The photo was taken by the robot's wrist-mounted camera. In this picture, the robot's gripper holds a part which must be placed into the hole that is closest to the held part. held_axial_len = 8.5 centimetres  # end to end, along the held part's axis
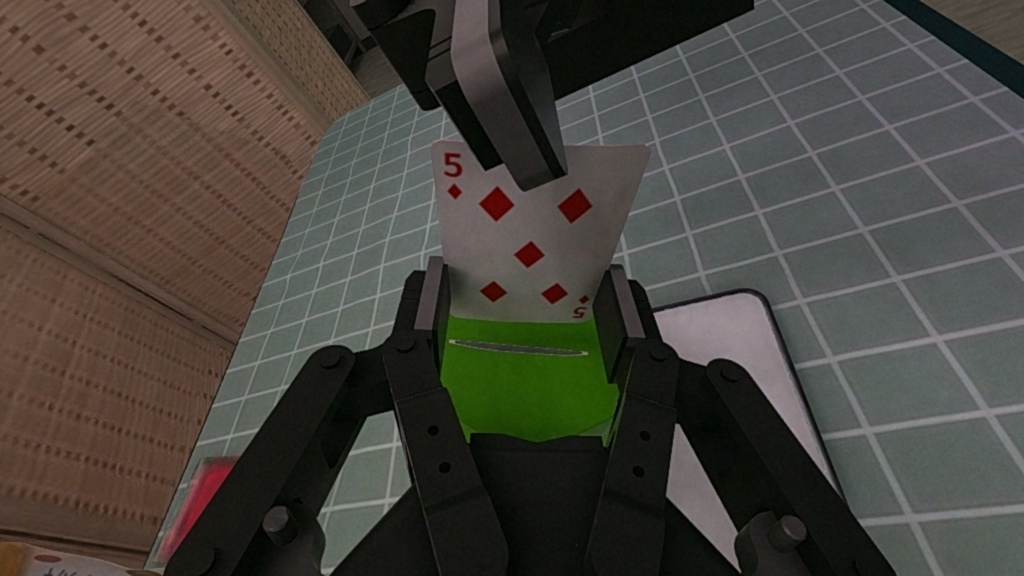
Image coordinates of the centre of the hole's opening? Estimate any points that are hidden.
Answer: [519, 349]
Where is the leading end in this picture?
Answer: [519, 320]
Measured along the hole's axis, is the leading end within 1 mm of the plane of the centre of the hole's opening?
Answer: no
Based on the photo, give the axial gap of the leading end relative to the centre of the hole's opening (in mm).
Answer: 24
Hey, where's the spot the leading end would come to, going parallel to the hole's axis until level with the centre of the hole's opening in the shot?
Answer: [510, 359]
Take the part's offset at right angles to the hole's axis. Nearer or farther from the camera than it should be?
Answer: nearer
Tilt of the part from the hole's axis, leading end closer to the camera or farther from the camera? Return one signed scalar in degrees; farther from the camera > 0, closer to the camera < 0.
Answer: 14
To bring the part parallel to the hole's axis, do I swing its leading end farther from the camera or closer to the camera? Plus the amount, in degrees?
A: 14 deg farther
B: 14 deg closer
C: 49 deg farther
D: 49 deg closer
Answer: B
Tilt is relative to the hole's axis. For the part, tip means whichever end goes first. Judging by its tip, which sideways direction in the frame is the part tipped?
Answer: Right
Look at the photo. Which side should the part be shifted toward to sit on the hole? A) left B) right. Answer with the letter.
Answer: B
